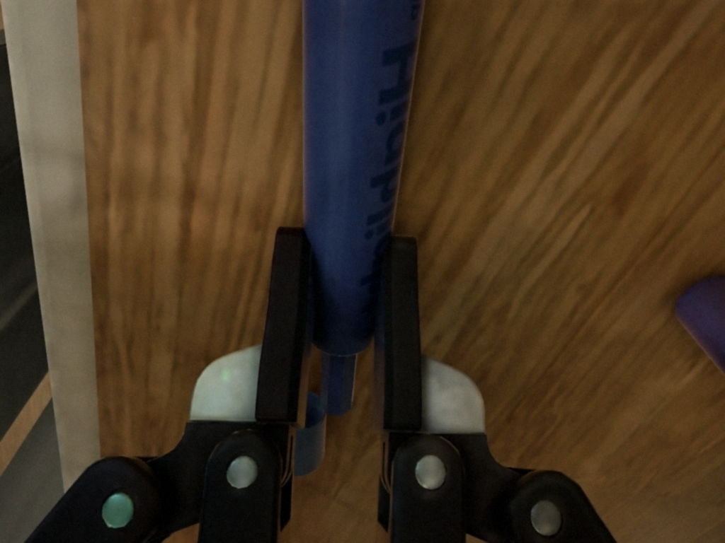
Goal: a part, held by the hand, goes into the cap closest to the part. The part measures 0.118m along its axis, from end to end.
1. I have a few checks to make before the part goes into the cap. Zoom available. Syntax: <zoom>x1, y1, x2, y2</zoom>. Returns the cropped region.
<zoom>180, 270, 440, 530</zoom>
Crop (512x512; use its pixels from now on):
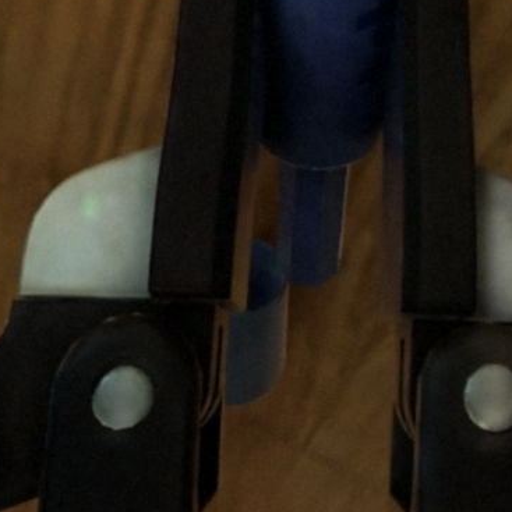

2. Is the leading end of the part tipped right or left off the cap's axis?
Right

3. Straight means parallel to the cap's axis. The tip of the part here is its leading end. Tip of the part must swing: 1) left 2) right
1

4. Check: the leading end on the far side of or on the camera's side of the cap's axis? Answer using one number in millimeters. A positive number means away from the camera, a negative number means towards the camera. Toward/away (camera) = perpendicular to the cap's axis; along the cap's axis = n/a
-8.9

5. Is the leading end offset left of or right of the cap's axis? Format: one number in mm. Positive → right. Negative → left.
9.4

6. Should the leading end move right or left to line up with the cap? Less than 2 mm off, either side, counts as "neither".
Left
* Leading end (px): (308, 259)
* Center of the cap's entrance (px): (241, 273)
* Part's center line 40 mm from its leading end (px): (323, 34)
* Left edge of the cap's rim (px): (198, 267)
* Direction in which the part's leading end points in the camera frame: [-0.08, 0.80, 0.60]
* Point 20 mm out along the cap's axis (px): (252, 188)
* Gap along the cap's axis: 17.3 mm
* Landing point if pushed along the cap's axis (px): (294, 332)
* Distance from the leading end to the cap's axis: 12.9 mm
